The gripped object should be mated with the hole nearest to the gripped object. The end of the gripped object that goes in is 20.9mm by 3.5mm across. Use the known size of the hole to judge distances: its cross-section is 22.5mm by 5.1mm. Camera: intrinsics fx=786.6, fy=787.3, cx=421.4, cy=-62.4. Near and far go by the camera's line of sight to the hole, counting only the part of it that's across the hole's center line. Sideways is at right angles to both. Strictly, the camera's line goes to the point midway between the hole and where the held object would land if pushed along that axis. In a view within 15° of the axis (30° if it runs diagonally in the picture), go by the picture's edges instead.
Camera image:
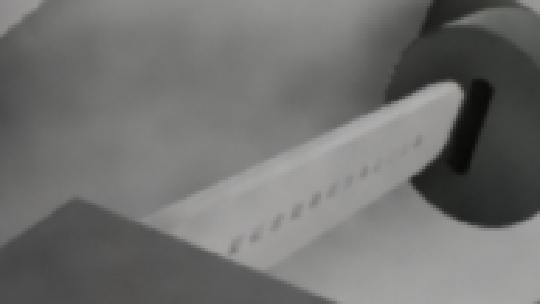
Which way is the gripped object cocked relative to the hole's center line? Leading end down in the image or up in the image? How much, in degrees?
Down, 1°
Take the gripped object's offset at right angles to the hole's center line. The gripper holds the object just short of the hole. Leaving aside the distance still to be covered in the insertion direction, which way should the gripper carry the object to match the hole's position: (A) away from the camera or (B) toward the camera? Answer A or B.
B
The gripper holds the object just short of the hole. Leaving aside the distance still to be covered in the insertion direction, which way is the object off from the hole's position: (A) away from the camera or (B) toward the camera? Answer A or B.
A
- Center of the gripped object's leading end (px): [453, 113]
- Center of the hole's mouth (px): [470, 127]
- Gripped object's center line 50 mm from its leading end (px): [300, 200]
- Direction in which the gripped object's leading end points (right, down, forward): [0.52, -0.09, 0.85]
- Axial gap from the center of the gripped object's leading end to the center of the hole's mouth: 1 mm
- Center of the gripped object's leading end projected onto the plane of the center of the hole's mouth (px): [455, 112]
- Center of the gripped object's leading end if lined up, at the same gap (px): [468, 128]
